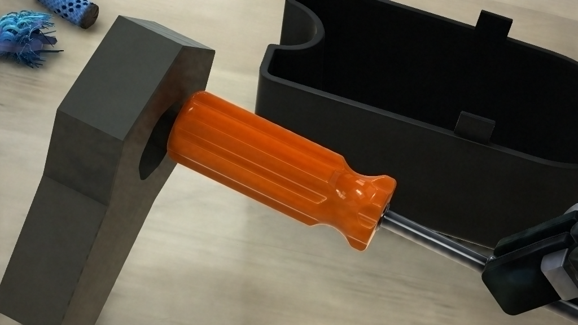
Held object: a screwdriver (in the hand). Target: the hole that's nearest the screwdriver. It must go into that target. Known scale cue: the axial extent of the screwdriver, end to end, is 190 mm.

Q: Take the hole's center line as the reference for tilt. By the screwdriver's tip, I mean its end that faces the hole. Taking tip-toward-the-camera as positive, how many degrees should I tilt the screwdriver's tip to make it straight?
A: -6.3 degrees
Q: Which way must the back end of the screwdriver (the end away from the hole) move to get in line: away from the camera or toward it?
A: Toward it
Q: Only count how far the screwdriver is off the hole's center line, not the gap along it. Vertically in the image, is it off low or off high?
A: High
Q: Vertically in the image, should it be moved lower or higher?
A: Lower
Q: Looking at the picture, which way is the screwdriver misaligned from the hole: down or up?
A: Up
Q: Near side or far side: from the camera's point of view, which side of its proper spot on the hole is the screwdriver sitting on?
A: Near side
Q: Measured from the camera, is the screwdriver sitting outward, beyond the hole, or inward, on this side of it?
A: Inward
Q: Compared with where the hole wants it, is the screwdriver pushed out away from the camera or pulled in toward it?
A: Pulled in
